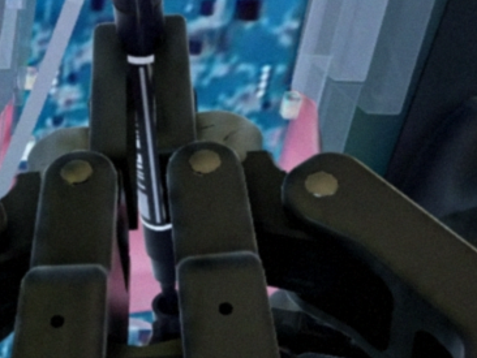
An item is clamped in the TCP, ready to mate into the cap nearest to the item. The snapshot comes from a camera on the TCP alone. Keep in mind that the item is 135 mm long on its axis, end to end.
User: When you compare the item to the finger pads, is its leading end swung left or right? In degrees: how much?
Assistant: Left, 1 deg
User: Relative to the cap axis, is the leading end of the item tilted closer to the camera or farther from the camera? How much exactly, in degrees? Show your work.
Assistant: If it were straight, the item would be seen about 46° from end-on
It's seen about 31° from end-on
Its back end leans 46 - 31 = 15° closer to the camera, so its leading end points farther from the camera
=> Farther, 15 deg
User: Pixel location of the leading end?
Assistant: (169, 302)
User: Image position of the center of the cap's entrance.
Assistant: (171, 304)
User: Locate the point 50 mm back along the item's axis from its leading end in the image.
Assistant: (157, 186)
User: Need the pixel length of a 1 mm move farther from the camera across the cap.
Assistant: 2.7
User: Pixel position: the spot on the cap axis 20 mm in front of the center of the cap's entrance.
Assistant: (166, 247)
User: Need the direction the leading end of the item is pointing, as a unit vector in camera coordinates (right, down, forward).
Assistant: [0.06, 0.73, 0.68]
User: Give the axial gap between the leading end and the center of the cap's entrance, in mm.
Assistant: 0.5 mm
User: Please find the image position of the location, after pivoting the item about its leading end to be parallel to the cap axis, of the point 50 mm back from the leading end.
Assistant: (154, 150)
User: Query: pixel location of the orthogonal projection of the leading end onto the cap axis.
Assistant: (171, 302)
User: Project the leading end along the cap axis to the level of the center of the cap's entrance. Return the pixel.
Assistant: (170, 303)
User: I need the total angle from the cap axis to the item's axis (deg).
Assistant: 14 deg
